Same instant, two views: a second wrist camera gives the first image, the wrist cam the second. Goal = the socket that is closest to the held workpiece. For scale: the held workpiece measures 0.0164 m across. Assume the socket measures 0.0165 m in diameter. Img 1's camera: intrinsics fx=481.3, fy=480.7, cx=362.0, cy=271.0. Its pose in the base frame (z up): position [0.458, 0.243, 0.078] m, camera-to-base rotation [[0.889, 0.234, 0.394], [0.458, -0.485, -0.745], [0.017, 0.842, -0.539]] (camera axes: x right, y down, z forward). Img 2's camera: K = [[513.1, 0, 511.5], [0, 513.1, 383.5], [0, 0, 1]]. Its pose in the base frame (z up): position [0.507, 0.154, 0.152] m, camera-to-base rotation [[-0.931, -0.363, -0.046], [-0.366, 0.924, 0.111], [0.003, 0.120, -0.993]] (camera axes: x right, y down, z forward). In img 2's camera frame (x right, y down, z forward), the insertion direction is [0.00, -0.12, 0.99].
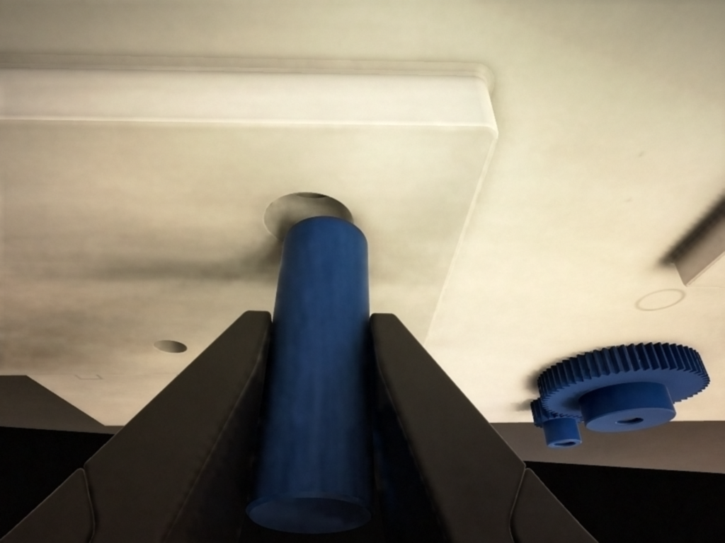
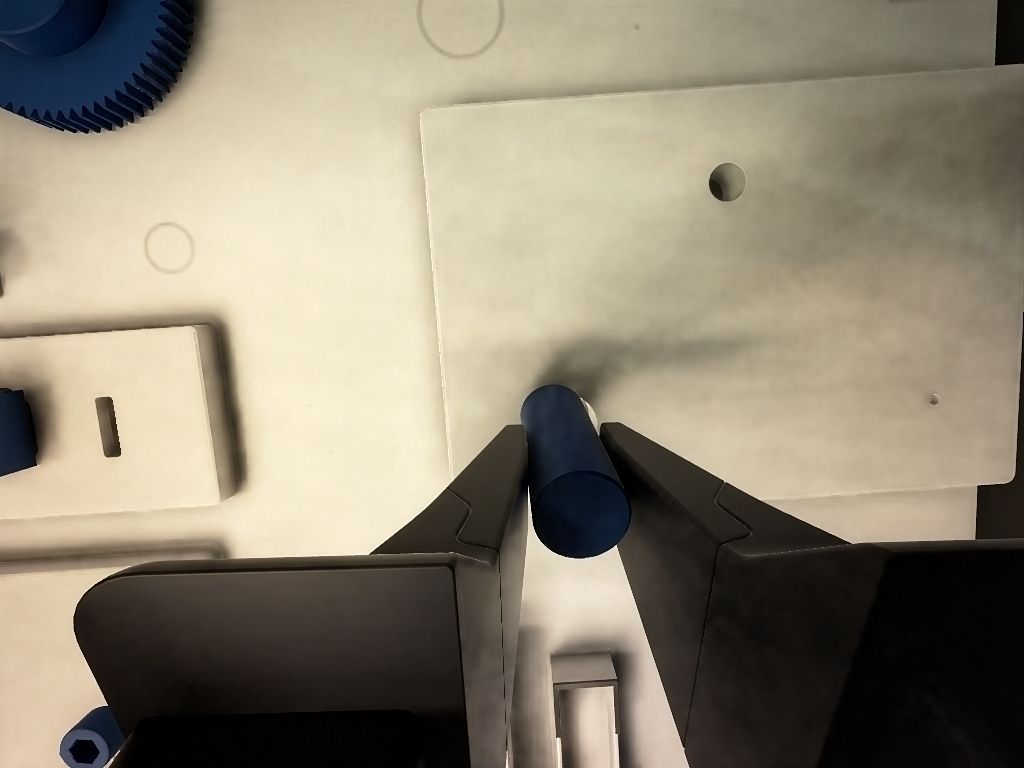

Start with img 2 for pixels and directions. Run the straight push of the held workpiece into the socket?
Not yet. Tilt the held workpiece's rear end 9.7° toward the top of the picture, pivoting on its leading end. Move the held workpiece 3.5 mm to the right and 3.6 mm toward the bottom of the picture. Then slide it straight in.
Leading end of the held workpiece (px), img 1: (325, 246)
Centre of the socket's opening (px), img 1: (308, 222)
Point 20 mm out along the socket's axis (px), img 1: (303, 315)
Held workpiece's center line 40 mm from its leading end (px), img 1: (314, 447)
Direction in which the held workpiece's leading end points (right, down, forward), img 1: [-0.01, -0.74, 0.67]
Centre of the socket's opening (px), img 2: (564, 426)
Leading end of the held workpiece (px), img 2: (552, 414)
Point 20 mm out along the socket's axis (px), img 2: (574, 444)
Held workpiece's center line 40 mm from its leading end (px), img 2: (574, 490)
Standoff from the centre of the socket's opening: 2.7 mm
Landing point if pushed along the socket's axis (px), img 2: (551, 412)
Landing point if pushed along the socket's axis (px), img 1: (326, 234)
